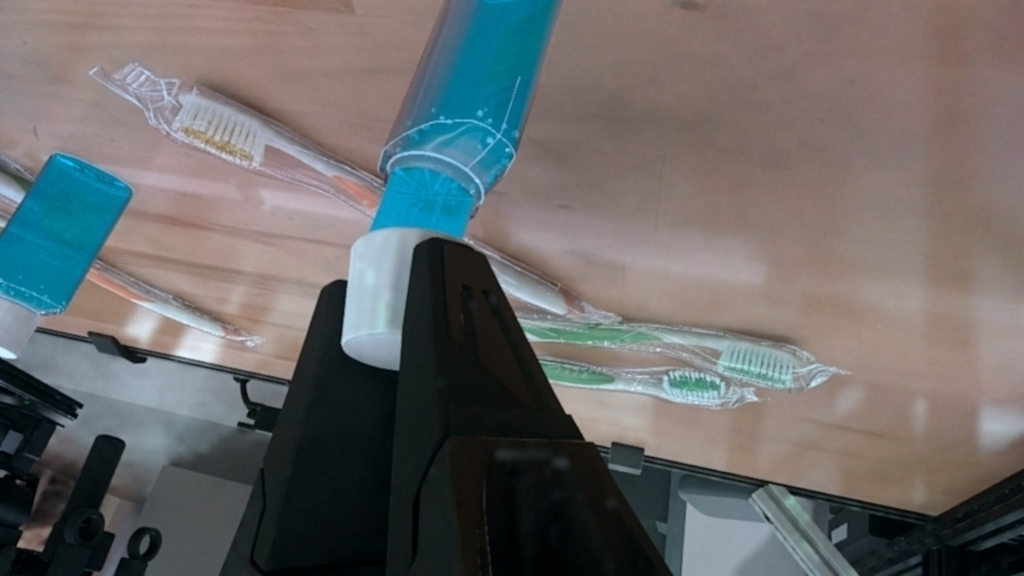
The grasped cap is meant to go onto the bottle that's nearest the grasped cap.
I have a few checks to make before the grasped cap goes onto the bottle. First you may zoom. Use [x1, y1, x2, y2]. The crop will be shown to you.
[350, 140, 560, 350]
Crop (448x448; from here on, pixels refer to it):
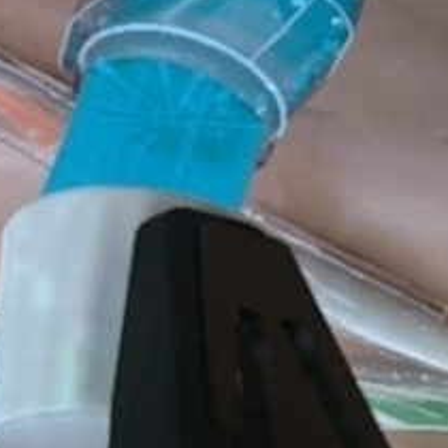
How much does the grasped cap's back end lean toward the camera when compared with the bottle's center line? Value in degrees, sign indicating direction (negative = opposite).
-1
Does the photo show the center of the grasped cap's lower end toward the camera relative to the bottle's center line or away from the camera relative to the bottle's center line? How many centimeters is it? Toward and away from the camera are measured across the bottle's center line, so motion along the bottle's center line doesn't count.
toward, 0.95 cm
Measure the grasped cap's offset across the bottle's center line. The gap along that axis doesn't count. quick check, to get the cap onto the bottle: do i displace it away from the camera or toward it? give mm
away from the camera, 9.5 mm
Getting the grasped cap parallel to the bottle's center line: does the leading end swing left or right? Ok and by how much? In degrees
right, 12°
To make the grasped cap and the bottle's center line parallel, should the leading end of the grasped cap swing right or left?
right
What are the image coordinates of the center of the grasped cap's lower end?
[143, 248]
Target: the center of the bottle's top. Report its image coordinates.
[129, 239]
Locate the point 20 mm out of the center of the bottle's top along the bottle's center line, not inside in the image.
[58, 438]
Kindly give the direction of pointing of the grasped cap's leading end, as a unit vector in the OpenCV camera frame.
[0.04, -0.92, 0.38]
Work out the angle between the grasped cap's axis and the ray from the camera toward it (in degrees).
66°
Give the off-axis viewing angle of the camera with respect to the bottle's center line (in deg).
64°
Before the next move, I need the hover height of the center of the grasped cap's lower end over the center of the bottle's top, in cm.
0.52 cm
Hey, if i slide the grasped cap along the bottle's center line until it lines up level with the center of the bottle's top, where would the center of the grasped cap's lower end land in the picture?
[161, 197]
